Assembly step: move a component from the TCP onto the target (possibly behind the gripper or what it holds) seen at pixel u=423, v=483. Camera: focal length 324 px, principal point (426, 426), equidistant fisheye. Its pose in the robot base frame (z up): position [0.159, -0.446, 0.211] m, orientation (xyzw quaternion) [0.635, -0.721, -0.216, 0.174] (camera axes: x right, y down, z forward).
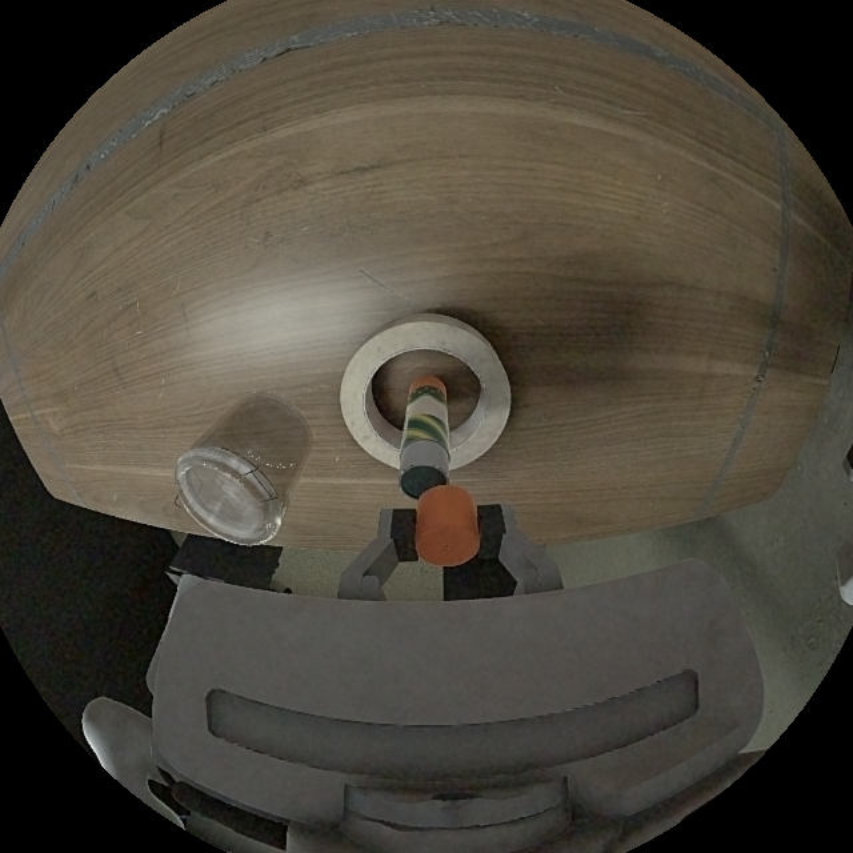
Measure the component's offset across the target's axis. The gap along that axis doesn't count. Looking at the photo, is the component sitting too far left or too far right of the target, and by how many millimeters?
Too far right, 10.2 mm
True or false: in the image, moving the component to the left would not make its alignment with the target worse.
True
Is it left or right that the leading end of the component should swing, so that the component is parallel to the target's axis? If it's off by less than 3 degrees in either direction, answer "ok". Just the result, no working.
ok
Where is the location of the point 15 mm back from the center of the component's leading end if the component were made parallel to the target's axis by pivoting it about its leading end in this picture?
(446, 533)
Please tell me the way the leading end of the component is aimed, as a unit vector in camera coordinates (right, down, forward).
[0.02, -0.45, 0.89]
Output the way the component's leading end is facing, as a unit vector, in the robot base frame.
[-0.09, 0.02, -1.00]
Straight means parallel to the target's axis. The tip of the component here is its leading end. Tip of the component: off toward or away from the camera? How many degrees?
Away, 5°
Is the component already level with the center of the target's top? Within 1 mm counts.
No
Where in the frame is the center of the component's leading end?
(445, 507)
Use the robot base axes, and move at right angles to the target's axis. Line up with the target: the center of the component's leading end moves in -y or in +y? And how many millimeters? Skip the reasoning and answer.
9.5 mm +y
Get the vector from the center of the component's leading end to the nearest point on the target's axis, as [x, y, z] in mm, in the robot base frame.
[5.9, 9.5, 0.0]
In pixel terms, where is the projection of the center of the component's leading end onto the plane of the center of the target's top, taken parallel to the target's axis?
(445, 491)
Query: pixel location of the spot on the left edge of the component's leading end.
(416, 507)
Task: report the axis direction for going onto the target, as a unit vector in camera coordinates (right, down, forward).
[0.02, -0.53, 0.85]
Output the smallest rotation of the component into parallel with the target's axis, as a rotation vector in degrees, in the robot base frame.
[-1, -5, 0]
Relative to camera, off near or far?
Far
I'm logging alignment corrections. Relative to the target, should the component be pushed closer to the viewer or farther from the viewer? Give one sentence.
It should be pushed closer to the viewer.
